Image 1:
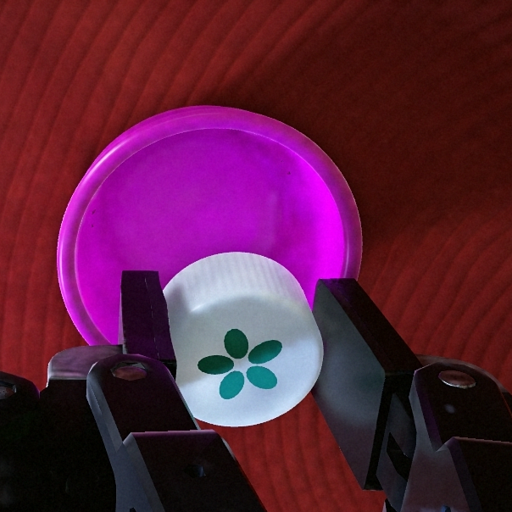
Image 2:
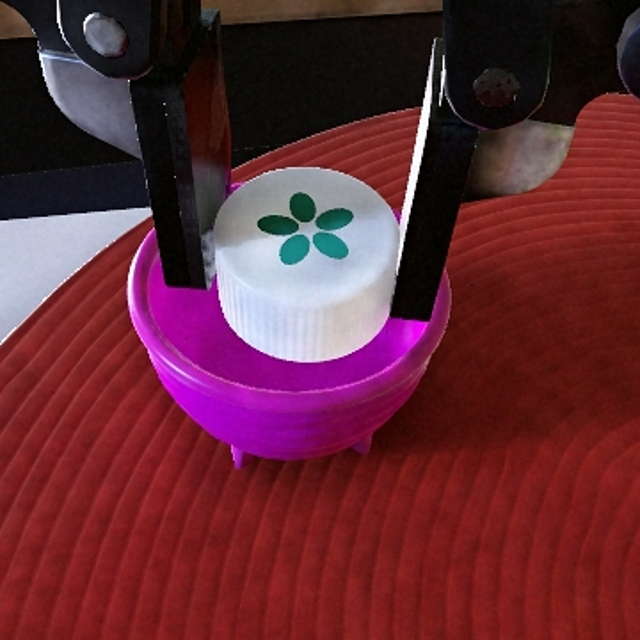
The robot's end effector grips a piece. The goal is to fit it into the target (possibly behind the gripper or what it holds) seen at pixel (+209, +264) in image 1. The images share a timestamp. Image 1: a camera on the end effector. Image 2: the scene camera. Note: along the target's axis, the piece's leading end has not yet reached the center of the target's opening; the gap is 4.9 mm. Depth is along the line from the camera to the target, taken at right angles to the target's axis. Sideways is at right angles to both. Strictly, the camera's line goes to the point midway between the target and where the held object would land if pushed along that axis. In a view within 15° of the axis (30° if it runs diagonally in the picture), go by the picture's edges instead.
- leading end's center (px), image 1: (229, 317)
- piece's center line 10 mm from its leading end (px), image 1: (237, 346)
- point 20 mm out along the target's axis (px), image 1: (224, 307)
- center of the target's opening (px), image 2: (292, 275)
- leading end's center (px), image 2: (306, 293)
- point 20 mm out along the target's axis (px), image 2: (293, 187)
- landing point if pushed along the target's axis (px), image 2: (306, 313)
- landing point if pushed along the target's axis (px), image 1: (225, 307)
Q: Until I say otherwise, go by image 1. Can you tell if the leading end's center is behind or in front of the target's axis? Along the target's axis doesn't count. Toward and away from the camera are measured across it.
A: behind
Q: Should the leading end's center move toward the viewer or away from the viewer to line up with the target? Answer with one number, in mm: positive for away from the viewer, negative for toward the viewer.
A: -9.9
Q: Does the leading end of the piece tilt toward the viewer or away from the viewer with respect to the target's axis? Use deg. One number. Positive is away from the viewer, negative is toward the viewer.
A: -6
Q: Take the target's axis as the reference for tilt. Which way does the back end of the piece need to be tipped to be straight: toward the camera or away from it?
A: The back end needs to be tipped toward the camera.
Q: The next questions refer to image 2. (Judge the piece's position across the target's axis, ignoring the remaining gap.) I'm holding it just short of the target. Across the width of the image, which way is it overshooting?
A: To the right.
